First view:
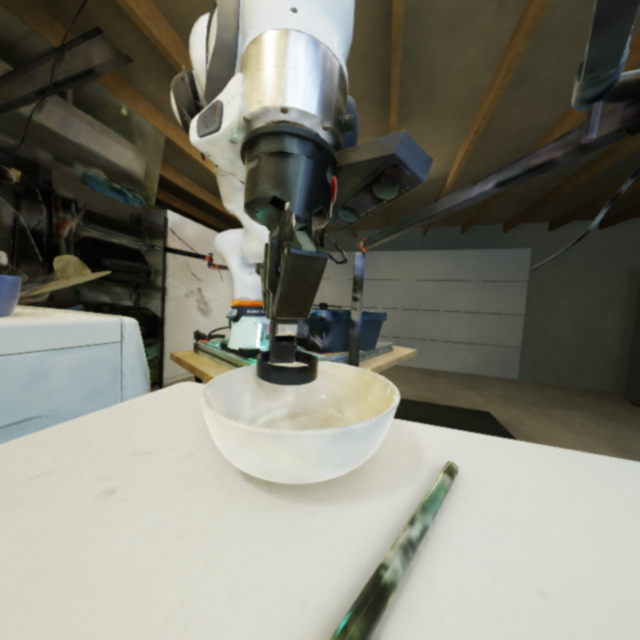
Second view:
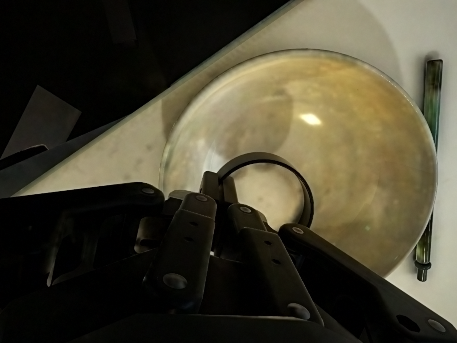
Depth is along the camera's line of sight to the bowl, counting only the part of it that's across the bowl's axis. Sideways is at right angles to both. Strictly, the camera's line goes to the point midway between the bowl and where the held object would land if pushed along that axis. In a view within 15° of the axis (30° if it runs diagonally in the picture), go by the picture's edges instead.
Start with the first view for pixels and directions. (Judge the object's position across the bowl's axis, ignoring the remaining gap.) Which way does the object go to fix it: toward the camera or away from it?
Toward the camera, 15.4 mm.
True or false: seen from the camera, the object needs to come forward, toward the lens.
True
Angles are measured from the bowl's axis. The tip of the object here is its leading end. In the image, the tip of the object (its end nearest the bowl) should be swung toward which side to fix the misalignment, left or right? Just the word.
right
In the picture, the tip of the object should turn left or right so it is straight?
right
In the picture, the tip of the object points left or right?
left
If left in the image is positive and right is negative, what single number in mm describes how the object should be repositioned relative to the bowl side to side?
-12.1 mm
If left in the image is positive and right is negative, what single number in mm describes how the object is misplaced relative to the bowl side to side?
+12.1 mm
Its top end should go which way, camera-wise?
Away from the camera.
